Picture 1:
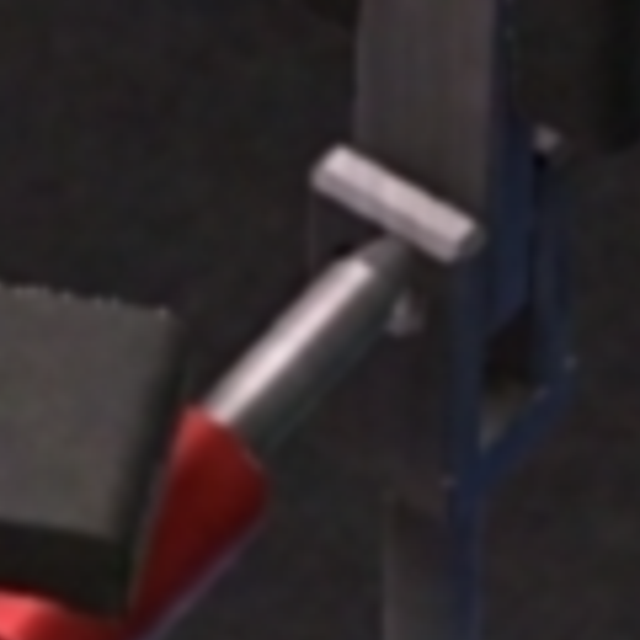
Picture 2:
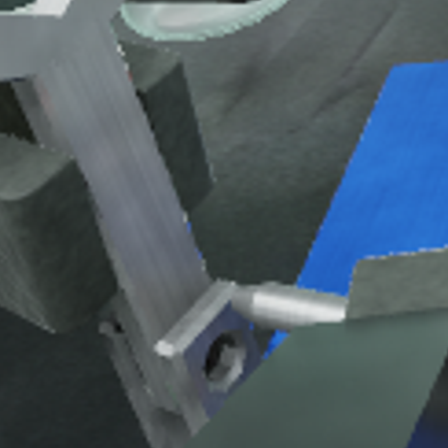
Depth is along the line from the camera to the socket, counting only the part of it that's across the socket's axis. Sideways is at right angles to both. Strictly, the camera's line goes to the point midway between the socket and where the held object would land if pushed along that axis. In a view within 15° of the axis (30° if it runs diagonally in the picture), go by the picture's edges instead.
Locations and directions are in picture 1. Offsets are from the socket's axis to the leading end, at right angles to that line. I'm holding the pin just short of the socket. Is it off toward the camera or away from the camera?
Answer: It's off toward the camera.

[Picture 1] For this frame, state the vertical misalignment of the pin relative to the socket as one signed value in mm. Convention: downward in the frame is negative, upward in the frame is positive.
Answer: +0.6 mm

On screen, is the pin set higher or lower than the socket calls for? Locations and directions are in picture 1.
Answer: higher

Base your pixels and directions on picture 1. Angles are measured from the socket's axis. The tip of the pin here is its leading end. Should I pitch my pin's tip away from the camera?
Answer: No.
